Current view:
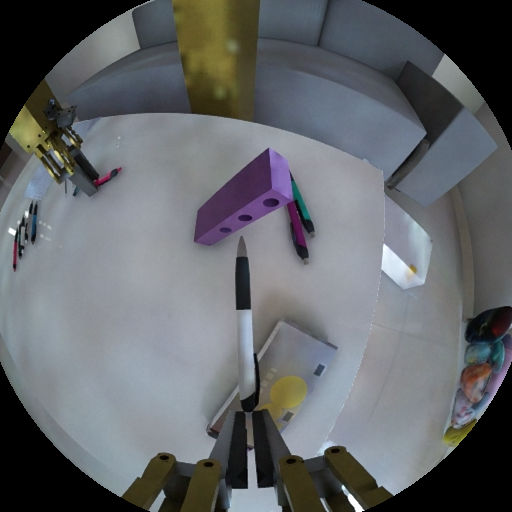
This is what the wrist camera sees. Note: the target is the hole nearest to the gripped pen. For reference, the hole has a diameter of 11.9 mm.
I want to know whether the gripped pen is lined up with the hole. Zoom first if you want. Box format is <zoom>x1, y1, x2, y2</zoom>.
<zoom>190, 180, 300, 290</zoom>
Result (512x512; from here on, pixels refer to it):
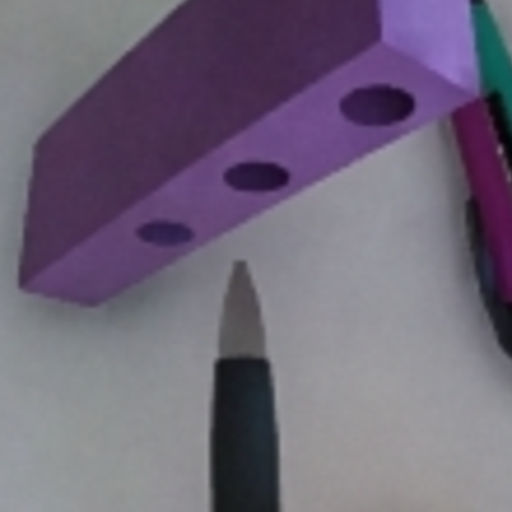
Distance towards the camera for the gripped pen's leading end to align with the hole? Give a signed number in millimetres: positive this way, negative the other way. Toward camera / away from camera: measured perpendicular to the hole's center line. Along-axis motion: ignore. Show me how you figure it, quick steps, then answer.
Leading end at (240, 262), hole at (256, 177)
Gap along the axis ≈ 18.6 mm
Pushed straight in, it lands at (242, 163)
Its miss has a component of 13.7 px towards the camera
Scale that way ≈ 2.75 px/mm
Offset = 13.7 / 2.75 = 5.0 mm
Final answer: -5.0
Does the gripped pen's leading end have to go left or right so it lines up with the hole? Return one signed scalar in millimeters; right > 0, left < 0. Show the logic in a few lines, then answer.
Leading end at (240, 262), hole at (256, 177)
Gap along the axis ≈ 18.6 mm
Pushed straight in, it lands at (242, 163)
Its miss has a component of 14.5 px left
Scale that way ≈ 5.72 px/mm
Offset = 14.5 / 5.72 = 2.5 mm
Final answer: 2.5
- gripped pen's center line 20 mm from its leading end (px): (242, 379)
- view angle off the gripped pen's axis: 67°
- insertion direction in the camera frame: [-0.01, -0.96, 0.29]
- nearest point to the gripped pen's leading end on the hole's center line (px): (255, 273)
